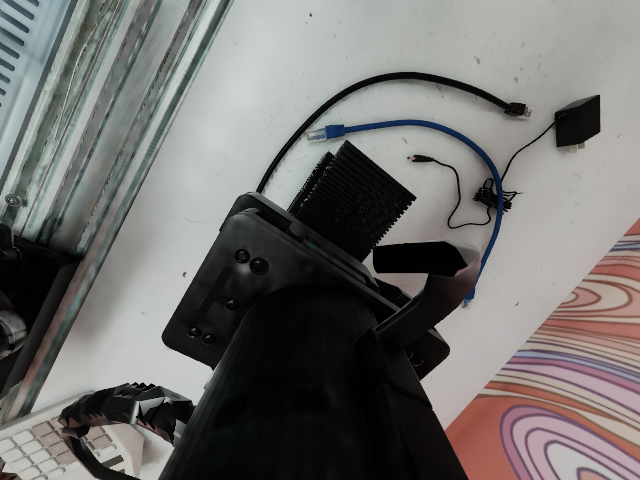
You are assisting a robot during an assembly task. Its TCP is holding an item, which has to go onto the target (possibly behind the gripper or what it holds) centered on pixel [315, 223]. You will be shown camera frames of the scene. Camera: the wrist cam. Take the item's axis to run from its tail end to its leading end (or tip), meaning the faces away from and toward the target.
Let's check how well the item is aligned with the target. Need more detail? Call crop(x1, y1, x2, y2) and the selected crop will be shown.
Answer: crop(200, 60, 480, 340)
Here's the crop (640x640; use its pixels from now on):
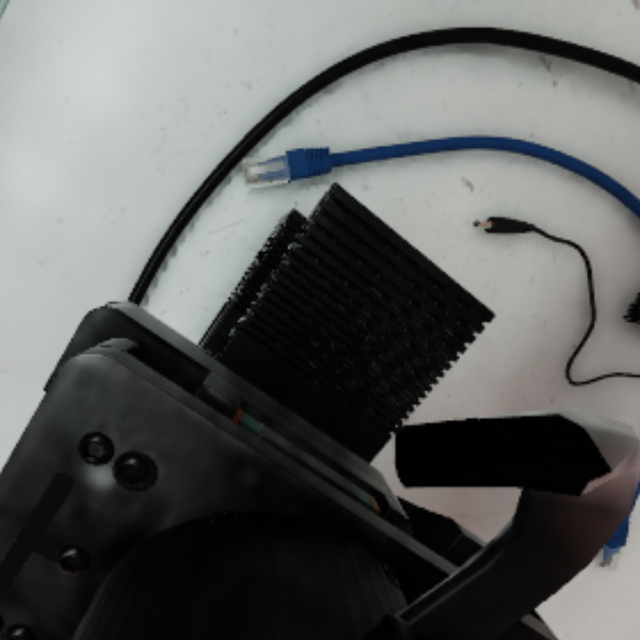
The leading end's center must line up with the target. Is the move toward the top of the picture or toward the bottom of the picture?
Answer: Up
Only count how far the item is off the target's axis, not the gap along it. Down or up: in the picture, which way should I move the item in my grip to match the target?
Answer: up
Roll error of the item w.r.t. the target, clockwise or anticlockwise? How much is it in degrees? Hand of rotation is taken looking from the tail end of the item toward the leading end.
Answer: 0 degrees
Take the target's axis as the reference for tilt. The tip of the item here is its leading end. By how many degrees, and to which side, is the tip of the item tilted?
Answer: 10° to the right
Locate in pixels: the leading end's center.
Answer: (282, 405)
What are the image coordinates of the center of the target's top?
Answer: (264, 374)
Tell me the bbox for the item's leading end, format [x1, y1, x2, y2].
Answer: [123, 195, 462, 565]
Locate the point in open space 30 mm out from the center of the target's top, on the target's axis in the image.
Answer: (276, 387)
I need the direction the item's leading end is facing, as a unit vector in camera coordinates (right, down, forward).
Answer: [-0.02, -0.31, 0.95]
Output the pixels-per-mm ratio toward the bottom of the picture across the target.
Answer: 2.0
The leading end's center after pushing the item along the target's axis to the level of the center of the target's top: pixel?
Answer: (264, 382)
